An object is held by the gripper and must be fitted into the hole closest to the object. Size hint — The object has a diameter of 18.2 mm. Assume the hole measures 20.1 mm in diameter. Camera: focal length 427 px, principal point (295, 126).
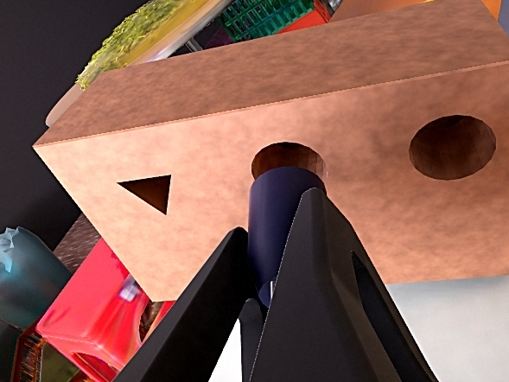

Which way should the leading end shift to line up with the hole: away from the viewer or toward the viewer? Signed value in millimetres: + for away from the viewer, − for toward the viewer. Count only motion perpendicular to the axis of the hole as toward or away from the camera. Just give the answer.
3.2

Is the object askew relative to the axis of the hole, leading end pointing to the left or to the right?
left

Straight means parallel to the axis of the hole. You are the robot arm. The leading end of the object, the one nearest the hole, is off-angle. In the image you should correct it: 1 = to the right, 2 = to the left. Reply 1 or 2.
1

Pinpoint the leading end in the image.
(287, 195)

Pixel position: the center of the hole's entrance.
(289, 172)

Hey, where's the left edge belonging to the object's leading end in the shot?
(248, 193)

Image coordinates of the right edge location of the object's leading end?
(325, 197)

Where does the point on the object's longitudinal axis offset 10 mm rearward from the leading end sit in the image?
(289, 228)

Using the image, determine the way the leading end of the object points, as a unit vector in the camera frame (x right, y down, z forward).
[-0.06, -0.59, 0.81]

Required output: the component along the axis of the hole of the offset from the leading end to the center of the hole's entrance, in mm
11.6

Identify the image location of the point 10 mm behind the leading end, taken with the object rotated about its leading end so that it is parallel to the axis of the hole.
(282, 228)

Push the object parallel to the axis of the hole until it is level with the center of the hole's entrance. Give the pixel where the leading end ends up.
(292, 163)

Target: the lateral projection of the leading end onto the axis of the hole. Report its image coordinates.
(284, 204)
